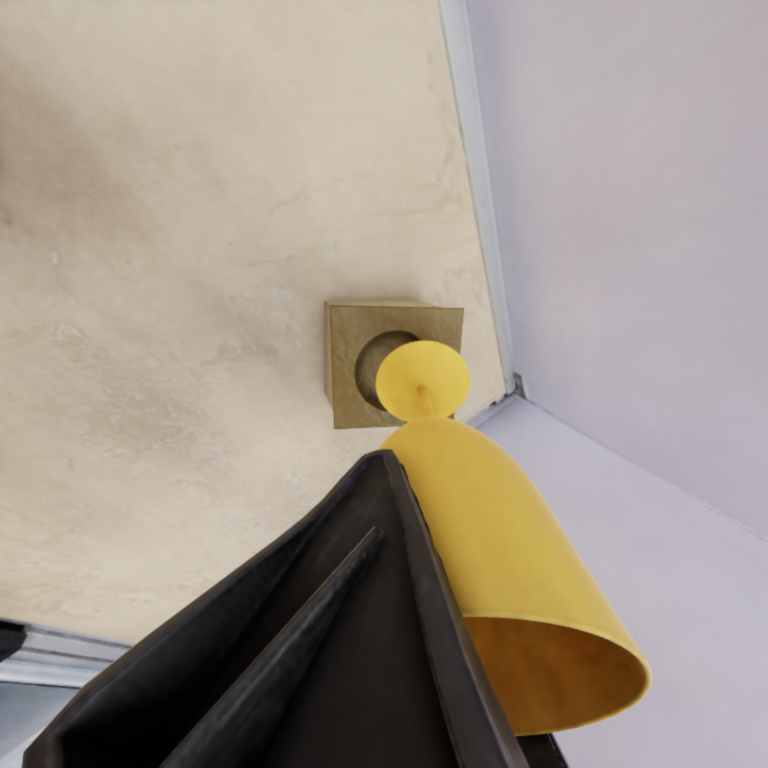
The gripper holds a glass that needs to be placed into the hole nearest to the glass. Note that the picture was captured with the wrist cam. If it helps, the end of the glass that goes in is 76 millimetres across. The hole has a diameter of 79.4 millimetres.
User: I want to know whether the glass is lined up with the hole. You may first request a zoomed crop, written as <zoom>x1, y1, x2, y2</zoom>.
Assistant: <zoom>320, 280, 730, 690</zoom>
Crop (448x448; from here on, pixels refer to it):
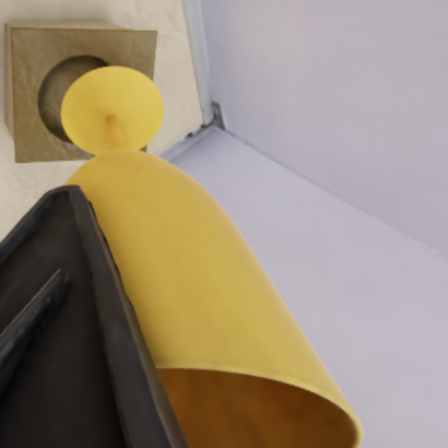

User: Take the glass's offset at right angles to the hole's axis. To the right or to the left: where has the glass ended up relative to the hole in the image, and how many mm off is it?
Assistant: To the right, 14 mm

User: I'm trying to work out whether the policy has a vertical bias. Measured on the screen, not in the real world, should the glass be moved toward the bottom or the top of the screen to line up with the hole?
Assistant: Top

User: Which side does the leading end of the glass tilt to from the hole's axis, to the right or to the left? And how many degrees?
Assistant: Right, 12°

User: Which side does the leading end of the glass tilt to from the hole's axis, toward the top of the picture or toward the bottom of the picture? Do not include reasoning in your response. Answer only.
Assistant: Up

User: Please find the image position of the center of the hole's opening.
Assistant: (83, 101)

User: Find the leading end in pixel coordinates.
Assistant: (111, 114)

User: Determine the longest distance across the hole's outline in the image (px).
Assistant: 92 px

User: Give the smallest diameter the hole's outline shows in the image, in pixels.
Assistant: 87 px

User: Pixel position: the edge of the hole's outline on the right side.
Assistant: (127, 100)

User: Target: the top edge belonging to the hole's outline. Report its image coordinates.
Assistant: (84, 55)

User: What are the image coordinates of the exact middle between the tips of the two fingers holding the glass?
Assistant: (138, 271)

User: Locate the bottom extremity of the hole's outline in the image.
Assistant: (83, 144)

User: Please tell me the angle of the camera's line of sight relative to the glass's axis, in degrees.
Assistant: 29°

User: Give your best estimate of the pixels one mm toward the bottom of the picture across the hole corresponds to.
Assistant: 1.1

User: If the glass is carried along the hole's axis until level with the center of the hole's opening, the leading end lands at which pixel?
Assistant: (98, 103)

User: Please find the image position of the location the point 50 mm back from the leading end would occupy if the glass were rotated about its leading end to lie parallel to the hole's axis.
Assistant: (136, 136)
